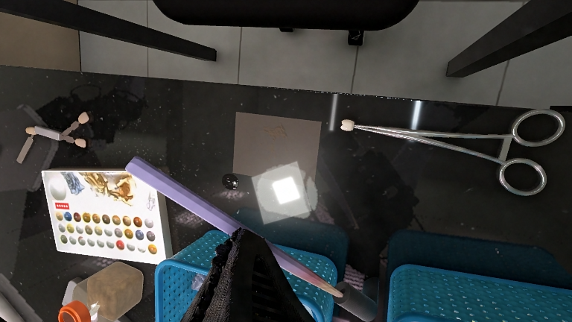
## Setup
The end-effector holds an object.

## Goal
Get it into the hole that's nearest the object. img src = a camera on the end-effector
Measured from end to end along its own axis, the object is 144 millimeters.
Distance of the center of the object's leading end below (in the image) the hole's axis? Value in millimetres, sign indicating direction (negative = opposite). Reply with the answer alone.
1.9
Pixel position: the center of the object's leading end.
[341, 296]
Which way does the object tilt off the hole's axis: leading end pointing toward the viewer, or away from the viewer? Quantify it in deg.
0°
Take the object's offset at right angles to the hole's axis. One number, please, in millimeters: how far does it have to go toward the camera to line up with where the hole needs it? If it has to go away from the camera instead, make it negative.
-3.6 mm
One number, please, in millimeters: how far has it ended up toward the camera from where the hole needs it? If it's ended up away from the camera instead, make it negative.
+3.6 mm
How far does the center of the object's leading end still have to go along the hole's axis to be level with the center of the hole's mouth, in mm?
1.6 mm
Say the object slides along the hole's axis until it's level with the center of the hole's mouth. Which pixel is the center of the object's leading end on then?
[343, 297]
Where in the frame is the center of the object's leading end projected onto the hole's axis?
[339, 291]
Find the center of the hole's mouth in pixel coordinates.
[341, 292]
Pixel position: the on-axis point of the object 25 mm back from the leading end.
[315, 279]
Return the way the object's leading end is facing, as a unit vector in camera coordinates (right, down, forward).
[0.70, 0.58, 0.42]
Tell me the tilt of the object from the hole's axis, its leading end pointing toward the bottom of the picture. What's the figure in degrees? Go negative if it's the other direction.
-1
